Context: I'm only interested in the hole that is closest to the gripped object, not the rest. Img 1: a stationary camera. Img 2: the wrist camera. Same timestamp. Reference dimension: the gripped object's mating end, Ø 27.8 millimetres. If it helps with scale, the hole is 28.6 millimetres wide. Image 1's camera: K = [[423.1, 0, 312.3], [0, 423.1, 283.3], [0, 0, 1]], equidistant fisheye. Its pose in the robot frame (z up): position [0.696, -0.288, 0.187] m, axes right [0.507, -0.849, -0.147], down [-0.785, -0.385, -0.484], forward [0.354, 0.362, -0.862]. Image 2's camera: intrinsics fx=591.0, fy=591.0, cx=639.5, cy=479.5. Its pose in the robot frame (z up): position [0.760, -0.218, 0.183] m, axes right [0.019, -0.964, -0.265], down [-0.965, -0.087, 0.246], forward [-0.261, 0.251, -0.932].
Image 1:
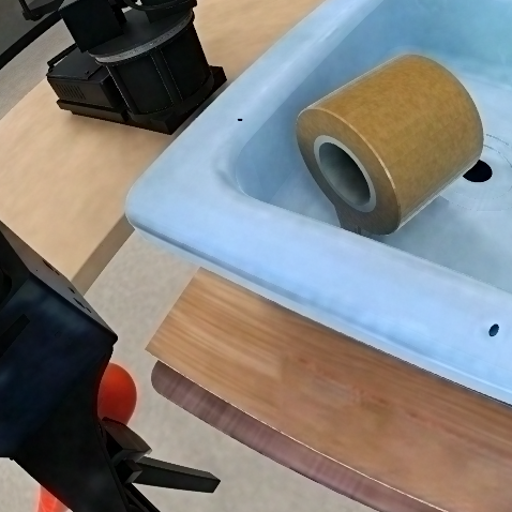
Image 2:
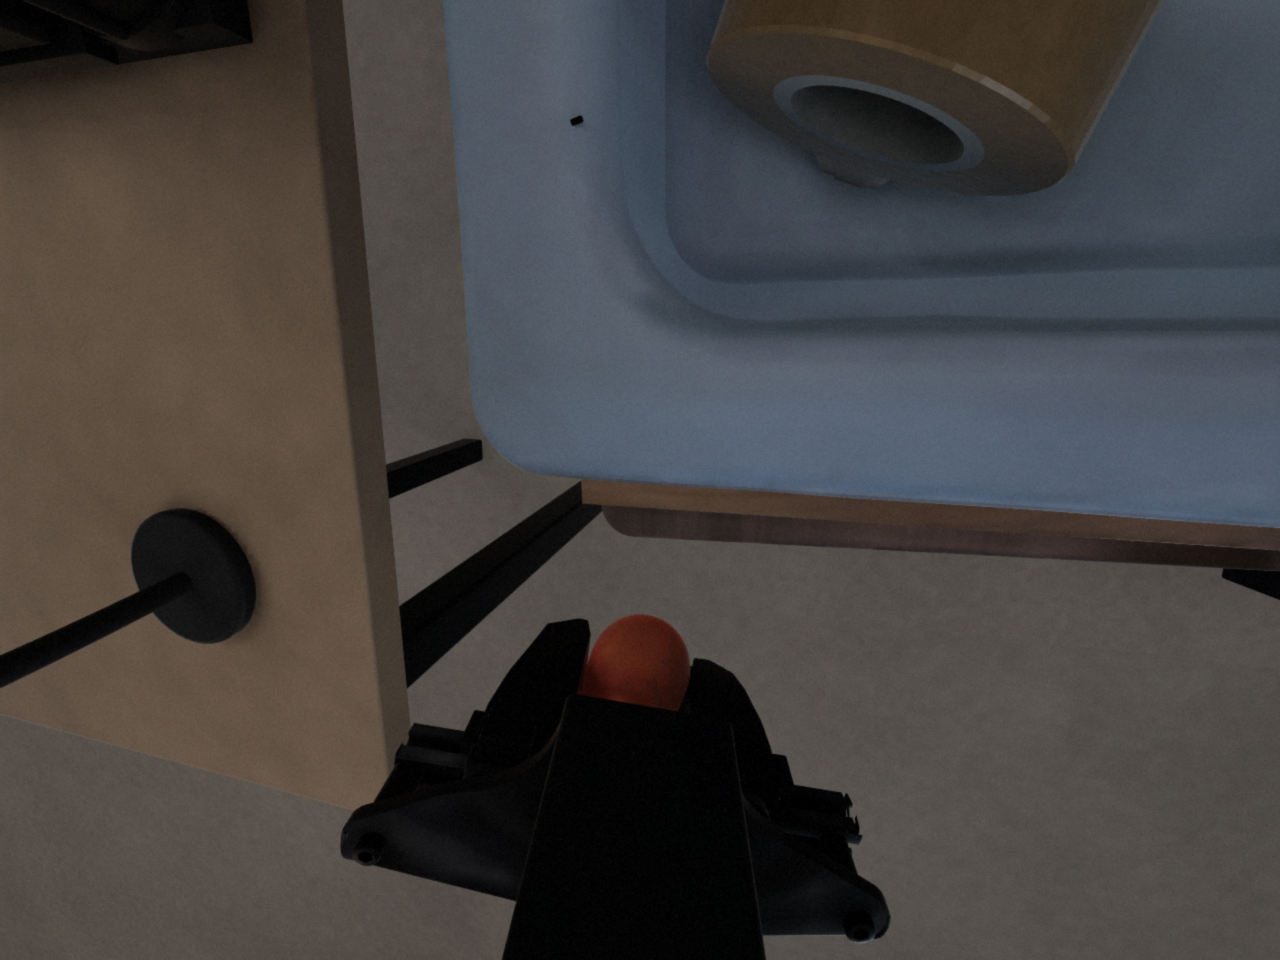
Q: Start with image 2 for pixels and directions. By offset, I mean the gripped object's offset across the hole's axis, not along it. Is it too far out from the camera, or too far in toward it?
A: Too far out from the camera, 12.3 mm.
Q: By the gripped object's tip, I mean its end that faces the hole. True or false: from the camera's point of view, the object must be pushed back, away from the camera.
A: False
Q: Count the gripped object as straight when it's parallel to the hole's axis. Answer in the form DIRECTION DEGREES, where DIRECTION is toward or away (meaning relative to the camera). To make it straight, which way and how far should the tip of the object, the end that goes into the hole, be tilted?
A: away 27
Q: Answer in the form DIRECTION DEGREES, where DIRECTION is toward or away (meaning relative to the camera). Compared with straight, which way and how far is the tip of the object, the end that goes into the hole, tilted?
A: toward 27
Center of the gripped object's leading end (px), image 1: [116, 372]
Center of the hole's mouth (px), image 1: [343, 174]
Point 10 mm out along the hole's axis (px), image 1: [323, 189]
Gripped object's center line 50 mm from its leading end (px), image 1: [75, 452]
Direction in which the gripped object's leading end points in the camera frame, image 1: [0.58, -0.79, -0.18]
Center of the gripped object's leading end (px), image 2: [647, 641]
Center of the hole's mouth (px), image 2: [874, 128]
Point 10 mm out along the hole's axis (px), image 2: [846, 192]
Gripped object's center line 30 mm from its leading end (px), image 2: [630, 695]
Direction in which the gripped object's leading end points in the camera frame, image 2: [0.14, -0.69, -0.71]
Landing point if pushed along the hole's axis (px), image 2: [857, 145]
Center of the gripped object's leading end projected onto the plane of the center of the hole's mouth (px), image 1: [343, 193]
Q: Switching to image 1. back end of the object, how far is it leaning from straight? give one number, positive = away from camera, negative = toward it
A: +21°
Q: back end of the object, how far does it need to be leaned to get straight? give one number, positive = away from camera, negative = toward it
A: -21°
